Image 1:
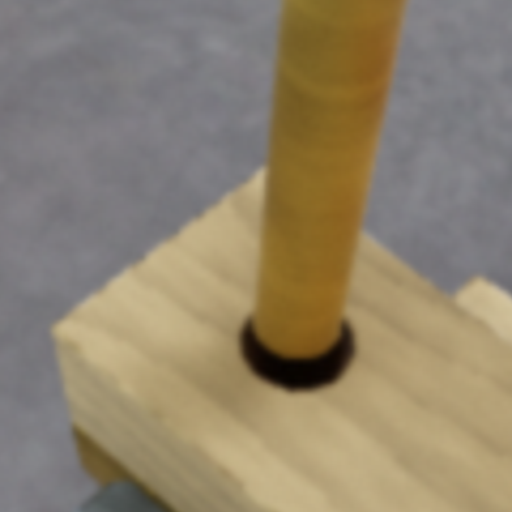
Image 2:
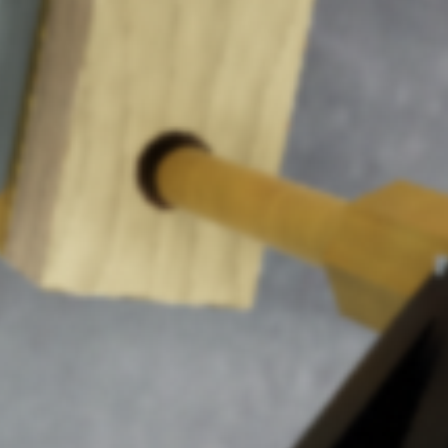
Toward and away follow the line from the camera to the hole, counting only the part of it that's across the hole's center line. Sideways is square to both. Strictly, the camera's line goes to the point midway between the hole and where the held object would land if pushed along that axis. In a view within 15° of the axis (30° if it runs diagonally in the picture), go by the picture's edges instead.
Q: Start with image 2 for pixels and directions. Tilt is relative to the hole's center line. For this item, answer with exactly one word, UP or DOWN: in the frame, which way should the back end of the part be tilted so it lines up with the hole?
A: DOWN

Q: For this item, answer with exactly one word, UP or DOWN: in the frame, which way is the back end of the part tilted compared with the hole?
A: UP
